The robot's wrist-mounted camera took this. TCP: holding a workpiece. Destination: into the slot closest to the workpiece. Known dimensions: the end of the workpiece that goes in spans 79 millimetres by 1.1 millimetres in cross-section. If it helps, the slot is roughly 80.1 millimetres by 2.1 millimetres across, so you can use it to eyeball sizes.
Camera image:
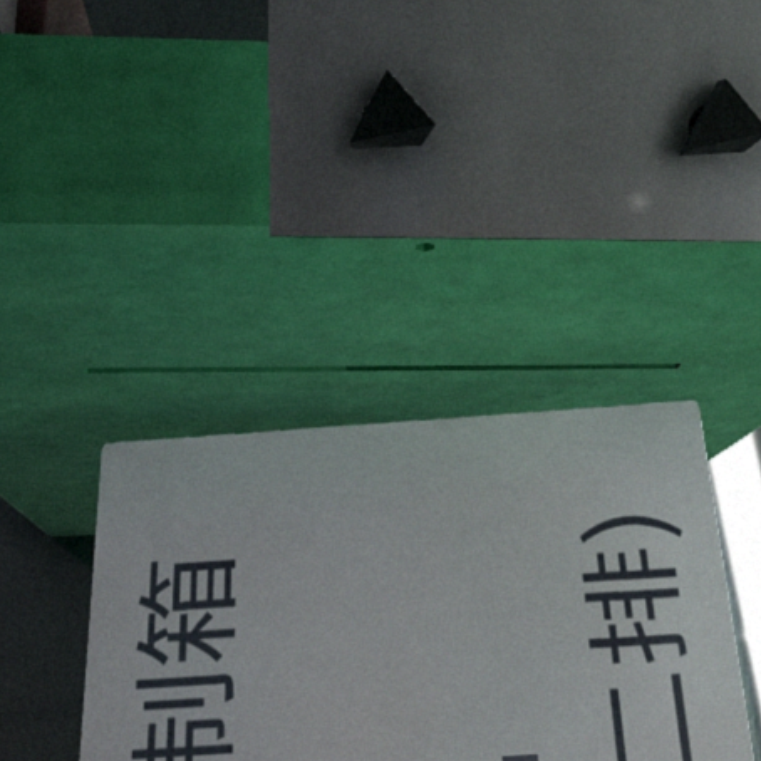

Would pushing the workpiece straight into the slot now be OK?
Not yet. Swing the workpiece's back end 5° away from the camera, pivoting on its leading end. Roll it 11° clockwise, as seen from its back end. Then push it straight in.
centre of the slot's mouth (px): (392, 368)
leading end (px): (396, 421)
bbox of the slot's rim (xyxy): [83, 363, 682, 373]
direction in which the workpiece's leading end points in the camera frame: [-0.05, -0.92, 0.39]
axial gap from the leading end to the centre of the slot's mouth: 7 mm
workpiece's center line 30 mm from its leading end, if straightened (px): (405, 655)
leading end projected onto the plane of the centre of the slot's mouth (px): (394, 368)
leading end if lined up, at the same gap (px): (394, 421)
